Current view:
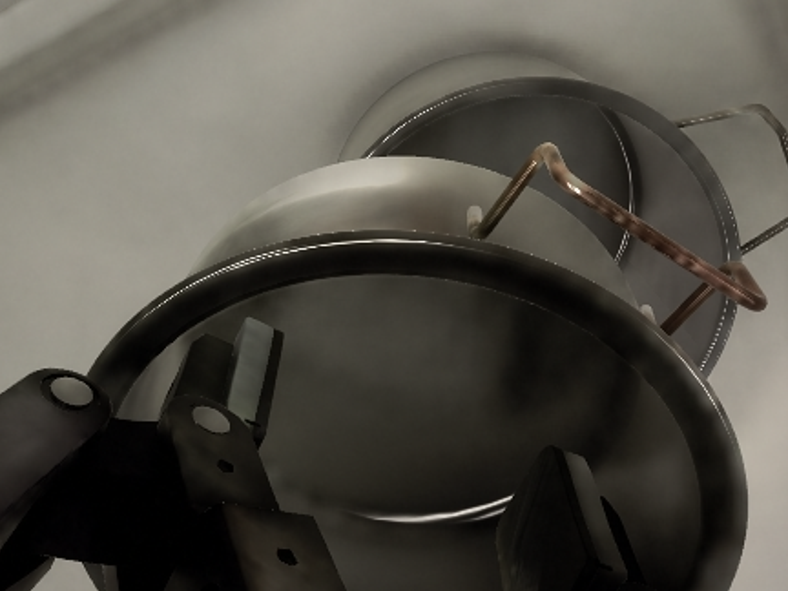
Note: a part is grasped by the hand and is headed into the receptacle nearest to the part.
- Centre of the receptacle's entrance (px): (524, 294)
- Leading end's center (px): (404, 357)
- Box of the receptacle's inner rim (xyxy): [325, 93, 725, 470]
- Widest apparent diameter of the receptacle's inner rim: 405 px
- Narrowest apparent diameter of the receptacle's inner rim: 368 px
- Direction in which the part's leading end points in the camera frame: [0.11, -0.50, 0.86]
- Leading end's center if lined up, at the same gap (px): (561, 370)
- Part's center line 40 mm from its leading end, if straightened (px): (420, 468)
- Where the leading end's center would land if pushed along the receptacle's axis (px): (393, 283)
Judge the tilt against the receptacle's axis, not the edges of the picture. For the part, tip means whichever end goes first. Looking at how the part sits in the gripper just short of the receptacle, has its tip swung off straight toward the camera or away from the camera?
Its tip has swung 9° toward the camera.
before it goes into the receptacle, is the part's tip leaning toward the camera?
yes
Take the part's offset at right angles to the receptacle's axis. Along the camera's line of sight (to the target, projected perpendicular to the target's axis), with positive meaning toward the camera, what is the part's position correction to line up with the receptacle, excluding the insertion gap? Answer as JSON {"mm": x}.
{"mm": -12}
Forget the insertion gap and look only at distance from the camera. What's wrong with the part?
Too close to the camera.
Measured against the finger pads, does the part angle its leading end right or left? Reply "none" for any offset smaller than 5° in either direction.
none
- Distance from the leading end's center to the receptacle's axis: 29 mm
